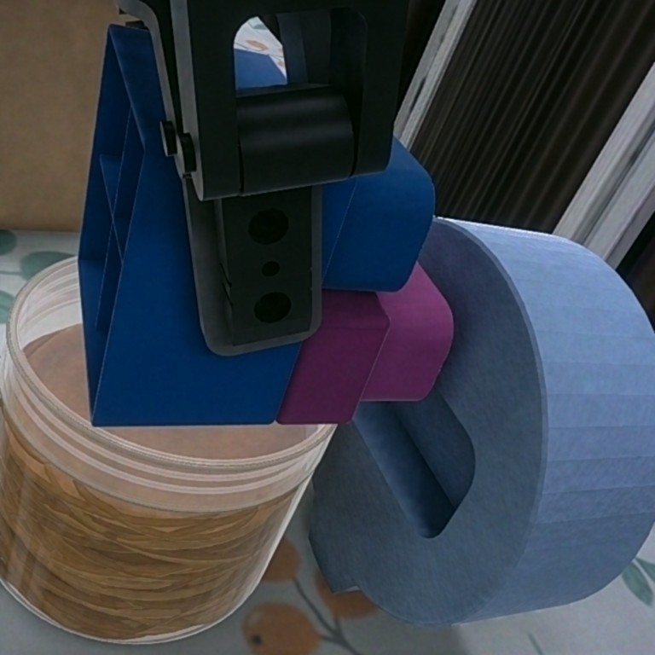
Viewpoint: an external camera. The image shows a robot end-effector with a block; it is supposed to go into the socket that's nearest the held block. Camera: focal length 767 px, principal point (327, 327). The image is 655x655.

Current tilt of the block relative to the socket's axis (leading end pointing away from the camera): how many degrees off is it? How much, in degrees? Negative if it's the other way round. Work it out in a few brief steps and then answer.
If it were straight, the block would be seen about 56° from end-on
It's seen about 60° from end-on
Its tail end leans 60 - 56 = 4° further from the camera, so its leading end points nearer to the camera
Answer: -4
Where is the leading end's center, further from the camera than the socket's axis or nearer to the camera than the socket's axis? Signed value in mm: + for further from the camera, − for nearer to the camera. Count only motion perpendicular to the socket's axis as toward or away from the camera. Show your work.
Leading end at (393, 297), socket at (397, 415)
Gap along the axis ≈ 5.0 mm
Pushed straight in, it lands at (409, 298)
Its miss has a component of 7.4 px nearer to the camera
Scale that way ≈ 2.22 px/mm
Offset = 7.4 / 2.22 = 3.3 mm
Answer: -3.3
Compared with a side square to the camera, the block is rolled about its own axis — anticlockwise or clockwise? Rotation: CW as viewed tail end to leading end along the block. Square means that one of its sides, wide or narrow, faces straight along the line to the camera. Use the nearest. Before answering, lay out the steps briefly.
Across its leading end, its midline runs from (376, 339) to (412, 251)
Square to the camera, that would run from (389, 351) to (397, 243)
So it's rolled about 33° clockwise
Answer: Clockwise
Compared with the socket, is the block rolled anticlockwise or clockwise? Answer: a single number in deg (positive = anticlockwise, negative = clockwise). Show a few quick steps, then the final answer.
Across its leading end, its midline runs from (376, 339) to (412, 251)
Matched to the socket, that would run from (375, 339) to (412, 251)
So it's rolled about 1° anticlockwise
Answer: 1
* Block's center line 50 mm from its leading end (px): (204, 283)
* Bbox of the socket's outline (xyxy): [339, 309, 474, 538]
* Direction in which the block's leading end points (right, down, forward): [0.91, 0.05, 0.42]
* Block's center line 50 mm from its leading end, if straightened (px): (210, 282)
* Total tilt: 5°
